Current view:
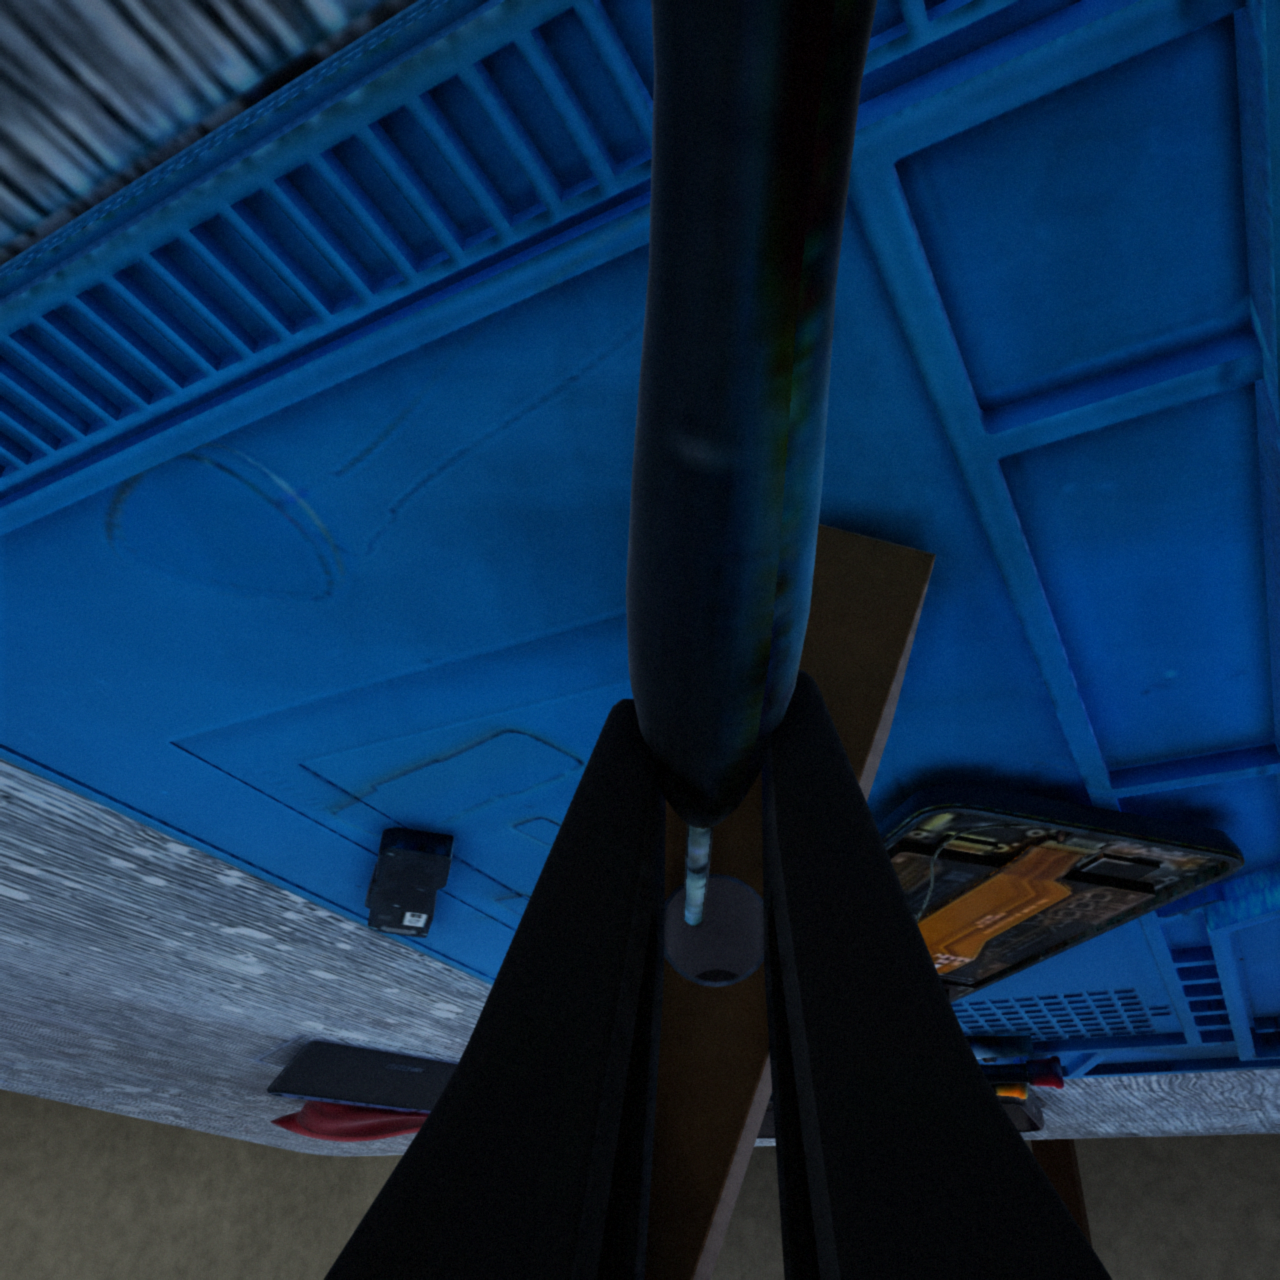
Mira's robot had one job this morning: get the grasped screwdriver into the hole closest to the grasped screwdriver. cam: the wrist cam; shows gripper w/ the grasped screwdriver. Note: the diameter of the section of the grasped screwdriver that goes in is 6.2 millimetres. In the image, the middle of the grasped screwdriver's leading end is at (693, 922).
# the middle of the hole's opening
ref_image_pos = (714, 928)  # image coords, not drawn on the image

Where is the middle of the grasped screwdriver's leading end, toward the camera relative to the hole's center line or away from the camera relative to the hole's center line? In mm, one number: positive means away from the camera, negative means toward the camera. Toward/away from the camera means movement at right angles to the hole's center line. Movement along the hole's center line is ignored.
0.5

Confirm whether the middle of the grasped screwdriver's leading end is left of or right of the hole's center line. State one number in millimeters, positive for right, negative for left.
-2.4

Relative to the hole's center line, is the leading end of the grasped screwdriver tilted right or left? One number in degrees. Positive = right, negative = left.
-3

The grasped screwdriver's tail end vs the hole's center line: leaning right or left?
Right

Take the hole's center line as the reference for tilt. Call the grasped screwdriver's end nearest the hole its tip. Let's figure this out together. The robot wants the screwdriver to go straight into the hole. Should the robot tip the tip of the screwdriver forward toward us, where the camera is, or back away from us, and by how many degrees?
Forward toward us, 2 degrees.

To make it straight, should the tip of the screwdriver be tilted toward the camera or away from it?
The tip should be tilted 2° toward the camera.

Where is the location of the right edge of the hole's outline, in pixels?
(767, 925)

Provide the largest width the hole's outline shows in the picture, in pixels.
106

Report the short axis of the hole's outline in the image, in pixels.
103

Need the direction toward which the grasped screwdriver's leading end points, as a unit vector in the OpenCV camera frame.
[0.02, 0.54, 0.84]

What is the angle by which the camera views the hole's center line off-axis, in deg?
18

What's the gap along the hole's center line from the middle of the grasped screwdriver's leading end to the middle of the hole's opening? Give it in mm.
0.9 mm

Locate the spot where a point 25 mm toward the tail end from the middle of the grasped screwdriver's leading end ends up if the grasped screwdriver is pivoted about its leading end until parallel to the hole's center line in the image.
(684, 834)

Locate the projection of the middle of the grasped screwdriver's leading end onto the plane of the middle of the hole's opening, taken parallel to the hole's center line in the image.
(693, 925)
